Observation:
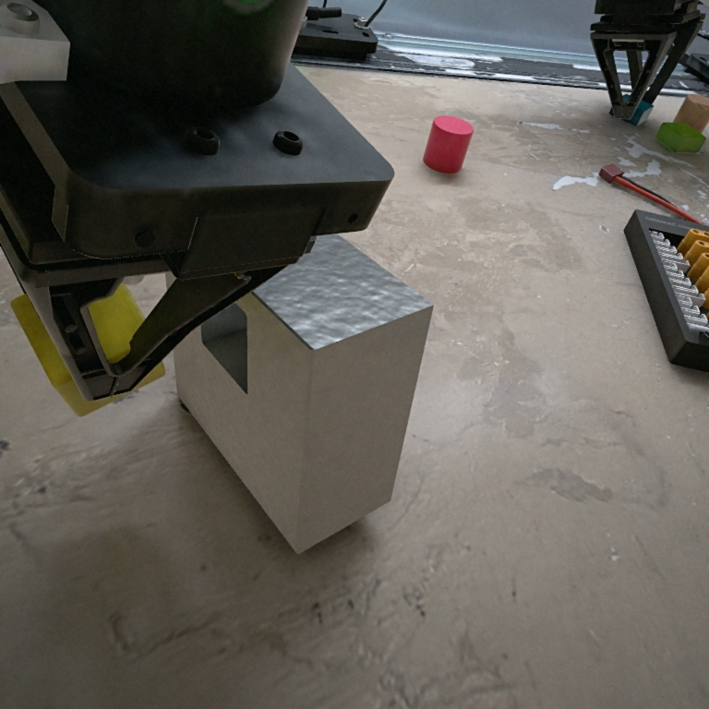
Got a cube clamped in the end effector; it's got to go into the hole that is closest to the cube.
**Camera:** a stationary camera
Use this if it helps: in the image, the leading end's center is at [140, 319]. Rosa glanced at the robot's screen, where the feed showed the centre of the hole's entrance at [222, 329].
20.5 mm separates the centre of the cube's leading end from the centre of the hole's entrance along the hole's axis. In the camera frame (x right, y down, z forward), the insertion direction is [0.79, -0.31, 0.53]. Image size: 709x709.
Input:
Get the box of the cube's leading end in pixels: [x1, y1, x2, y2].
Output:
[109, 256, 167, 375]
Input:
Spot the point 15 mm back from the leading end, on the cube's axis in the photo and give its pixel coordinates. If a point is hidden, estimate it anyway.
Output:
[93, 340]
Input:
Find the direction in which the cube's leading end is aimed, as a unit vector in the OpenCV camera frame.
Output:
[0.82, -0.45, 0.35]
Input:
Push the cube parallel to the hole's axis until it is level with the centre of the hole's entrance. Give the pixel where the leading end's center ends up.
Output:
[200, 301]
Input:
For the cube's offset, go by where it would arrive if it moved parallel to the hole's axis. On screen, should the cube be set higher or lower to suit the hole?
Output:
lower
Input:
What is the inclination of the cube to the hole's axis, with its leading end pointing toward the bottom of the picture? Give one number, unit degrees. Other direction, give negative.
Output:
-8
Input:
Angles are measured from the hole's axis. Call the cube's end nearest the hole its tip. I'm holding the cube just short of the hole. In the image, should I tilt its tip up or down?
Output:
Down
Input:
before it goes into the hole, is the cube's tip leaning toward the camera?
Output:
yes
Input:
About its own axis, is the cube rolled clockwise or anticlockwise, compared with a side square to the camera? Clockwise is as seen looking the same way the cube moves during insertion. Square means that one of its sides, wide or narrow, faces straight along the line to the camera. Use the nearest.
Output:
Anticlockwise
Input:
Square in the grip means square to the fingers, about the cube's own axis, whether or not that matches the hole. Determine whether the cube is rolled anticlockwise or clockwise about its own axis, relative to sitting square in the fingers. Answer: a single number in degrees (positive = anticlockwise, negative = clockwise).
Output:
-10
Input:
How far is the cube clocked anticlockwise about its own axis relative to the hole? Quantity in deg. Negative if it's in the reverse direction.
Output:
-25
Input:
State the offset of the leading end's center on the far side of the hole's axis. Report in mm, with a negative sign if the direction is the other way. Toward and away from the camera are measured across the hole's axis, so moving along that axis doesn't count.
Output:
10.0
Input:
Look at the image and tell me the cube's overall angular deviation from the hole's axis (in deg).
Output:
13
